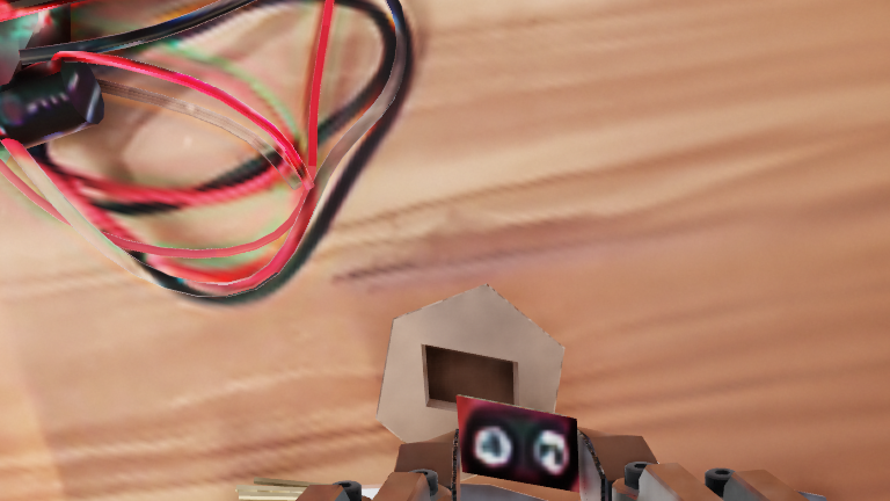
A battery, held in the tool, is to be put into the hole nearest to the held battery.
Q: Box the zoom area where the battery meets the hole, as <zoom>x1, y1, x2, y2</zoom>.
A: <zoom>380, 161, 720, 501</zoom>
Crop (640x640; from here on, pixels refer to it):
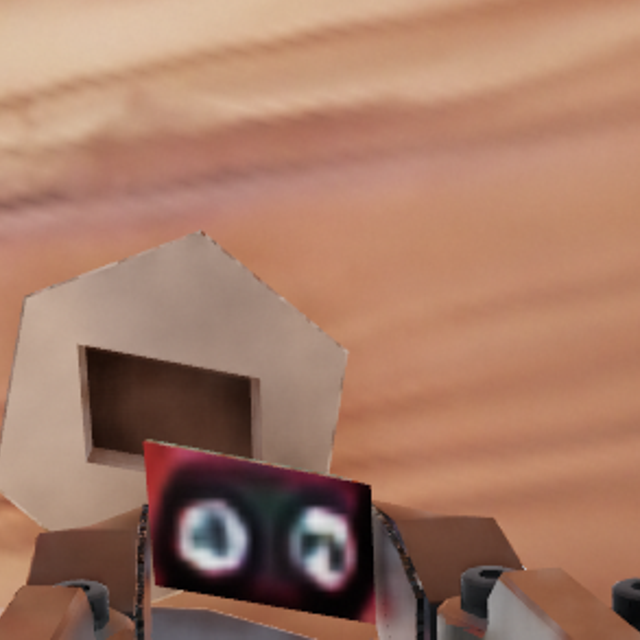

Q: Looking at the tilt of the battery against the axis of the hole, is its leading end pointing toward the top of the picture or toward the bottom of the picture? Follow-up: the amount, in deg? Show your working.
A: Leading end at (243, 513)
30 mm back along its center line: (253, 525)
If it were straight, that would be at (255, 541)
The difference has a component of 15.5 px toward the top of the picture
At about 8.19 px/mm, that's 15.5 / 8.19 = 1.9 mm
Its rear end leans asin(1.9 / 30) = 4° that way, so its leading end points toward the bottom of the picture
Answer: 4° down

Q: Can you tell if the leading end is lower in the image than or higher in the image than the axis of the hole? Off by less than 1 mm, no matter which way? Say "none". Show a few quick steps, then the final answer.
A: Leading end at (243, 513), hole at (169, 418)
Gap along the axis ≈ 9.8 mm
Pushed straight in, it lands at (240, 506)
Its miss has a component of 87.8 px toward the bottom of the picture
Scale that way ≈ 6.94 px/mm
Offset = 87.8 / 6.94 = 12.7 mm
Answer: Lower

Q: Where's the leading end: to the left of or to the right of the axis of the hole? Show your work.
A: Leading end at (243, 513), hole at (169, 418)
Gap along the axis ≈ 9.8 mm
Pushed straight in, it lands at (240, 506)
Its miss has a component of 70.4 px to the right
Scale that way ≈ 6.89 px/mm
Offset = 70.4 / 6.89 = 10.2 mm
Answer: Right
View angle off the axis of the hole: 4°
